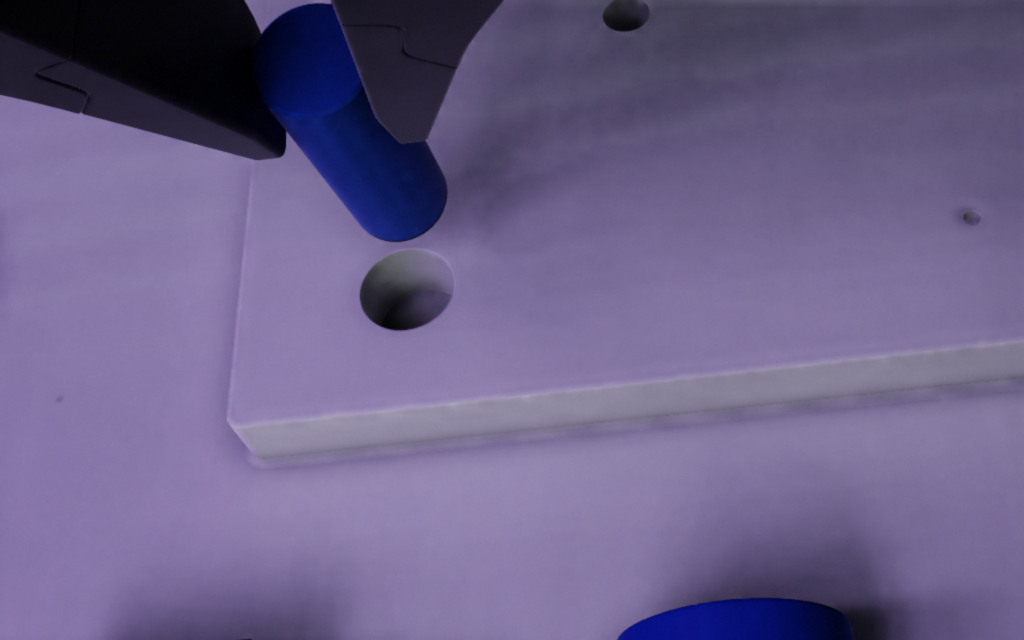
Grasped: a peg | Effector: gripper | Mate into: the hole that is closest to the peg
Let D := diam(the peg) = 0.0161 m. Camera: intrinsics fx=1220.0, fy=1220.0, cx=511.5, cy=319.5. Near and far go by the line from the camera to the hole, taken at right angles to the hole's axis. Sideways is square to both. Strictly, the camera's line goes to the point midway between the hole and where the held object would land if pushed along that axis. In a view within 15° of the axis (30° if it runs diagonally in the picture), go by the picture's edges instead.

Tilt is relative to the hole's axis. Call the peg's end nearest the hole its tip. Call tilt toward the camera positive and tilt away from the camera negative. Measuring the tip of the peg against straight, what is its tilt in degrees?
-15°

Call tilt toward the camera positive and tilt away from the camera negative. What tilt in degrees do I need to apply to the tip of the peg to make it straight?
+15°

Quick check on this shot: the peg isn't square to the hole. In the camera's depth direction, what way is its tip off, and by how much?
Away from the camera, 15°

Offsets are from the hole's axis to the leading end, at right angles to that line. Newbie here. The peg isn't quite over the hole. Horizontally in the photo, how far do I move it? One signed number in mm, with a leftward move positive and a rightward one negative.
+4.9 mm

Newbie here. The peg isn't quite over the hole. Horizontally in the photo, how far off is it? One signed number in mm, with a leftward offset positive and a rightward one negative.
-4.9 mm

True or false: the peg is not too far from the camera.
False

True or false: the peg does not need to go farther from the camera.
True

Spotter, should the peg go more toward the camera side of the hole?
Yes
